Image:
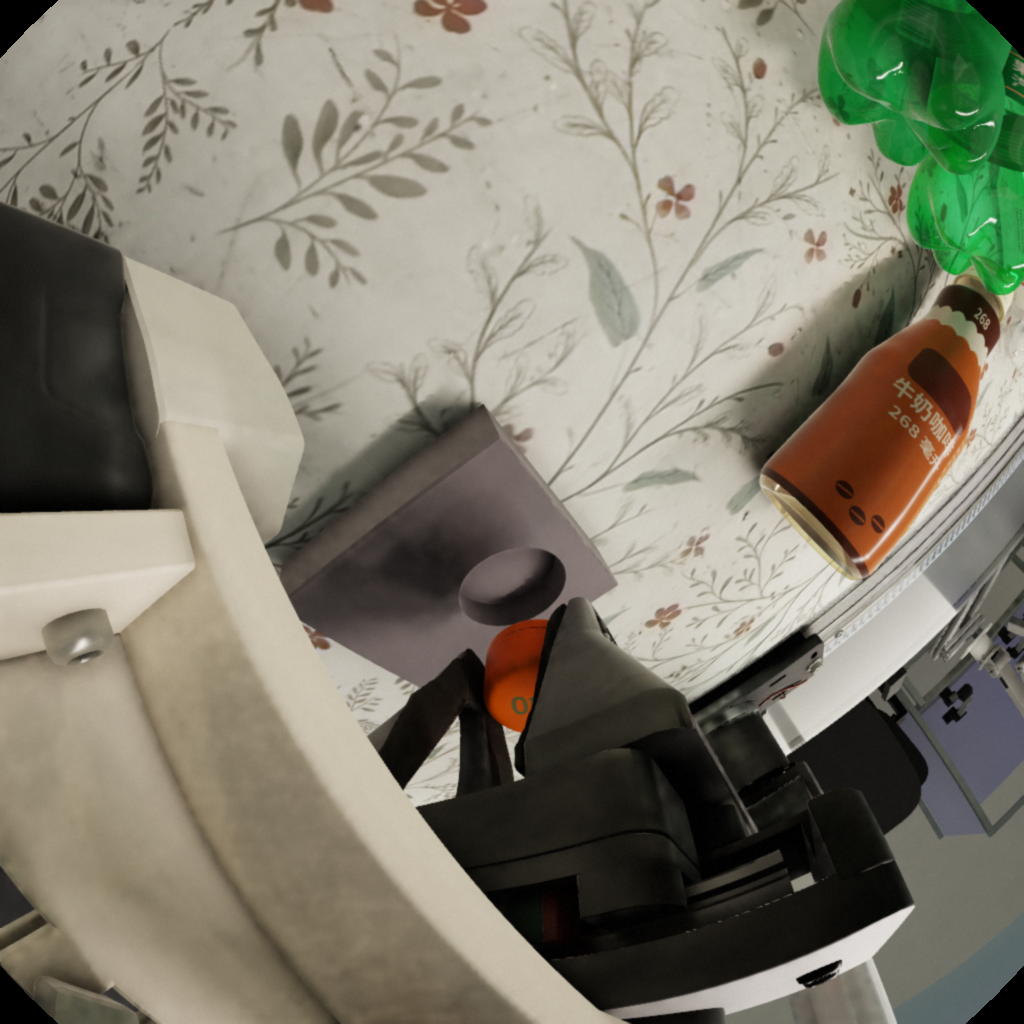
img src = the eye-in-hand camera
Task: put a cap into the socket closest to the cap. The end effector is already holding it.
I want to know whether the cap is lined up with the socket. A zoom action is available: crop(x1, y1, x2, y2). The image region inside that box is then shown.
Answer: crop(400, 510, 640, 750)
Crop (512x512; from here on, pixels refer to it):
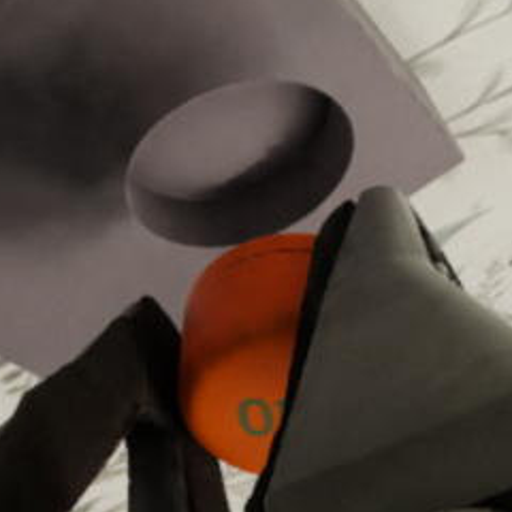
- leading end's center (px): (295, 320)
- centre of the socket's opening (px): (241, 170)
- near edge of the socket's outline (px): (212, 90)
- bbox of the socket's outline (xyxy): [125, 79, 353, 247]
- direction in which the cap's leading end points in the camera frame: [0.03, -0.39, 0.92]
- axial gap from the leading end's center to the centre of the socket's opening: 27 mm
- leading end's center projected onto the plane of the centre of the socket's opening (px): (243, 179)

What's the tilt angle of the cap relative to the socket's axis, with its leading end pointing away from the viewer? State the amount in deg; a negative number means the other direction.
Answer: 19

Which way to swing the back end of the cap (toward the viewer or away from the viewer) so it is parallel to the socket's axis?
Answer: away

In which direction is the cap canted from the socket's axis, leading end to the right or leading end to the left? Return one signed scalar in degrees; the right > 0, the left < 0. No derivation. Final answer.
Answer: 12

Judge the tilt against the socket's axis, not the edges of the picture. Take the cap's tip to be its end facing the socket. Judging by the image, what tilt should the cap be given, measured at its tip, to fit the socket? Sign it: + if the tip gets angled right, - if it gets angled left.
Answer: -12°

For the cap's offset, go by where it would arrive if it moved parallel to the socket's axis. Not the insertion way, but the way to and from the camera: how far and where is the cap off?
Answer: 2 mm too far from the camera

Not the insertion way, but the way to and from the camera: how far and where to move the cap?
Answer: 2 mm closer to the camera
